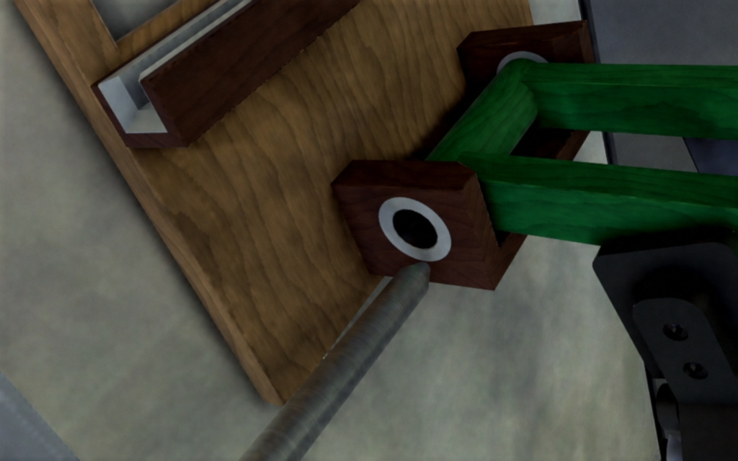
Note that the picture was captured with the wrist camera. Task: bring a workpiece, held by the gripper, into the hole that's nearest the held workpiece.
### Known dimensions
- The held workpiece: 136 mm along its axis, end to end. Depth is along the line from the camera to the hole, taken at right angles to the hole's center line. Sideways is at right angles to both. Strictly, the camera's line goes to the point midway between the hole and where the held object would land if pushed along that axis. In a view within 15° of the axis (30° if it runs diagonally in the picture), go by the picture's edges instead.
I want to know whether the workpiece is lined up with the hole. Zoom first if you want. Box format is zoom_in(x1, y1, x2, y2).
zoom_in(350, 160, 580, 390)
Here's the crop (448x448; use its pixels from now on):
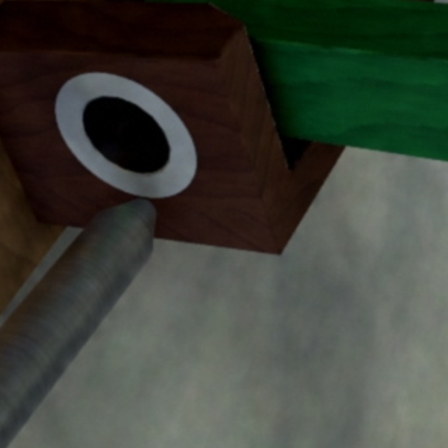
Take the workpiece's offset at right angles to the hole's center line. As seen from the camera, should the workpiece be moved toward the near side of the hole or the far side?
near
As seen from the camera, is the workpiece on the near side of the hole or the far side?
far
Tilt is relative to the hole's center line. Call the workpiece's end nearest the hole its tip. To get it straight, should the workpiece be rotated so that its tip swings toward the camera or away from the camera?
Toward the camera
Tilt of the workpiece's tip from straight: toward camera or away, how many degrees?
Away, 16°
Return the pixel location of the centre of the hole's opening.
[125, 135]
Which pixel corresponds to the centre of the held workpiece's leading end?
[144, 209]
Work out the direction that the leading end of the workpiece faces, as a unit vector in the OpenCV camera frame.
[0.45, -0.44, 0.78]
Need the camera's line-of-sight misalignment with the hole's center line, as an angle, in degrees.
52°
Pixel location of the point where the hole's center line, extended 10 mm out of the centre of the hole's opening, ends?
[87, 184]
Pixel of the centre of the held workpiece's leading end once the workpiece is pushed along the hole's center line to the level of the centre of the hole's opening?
[155, 194]
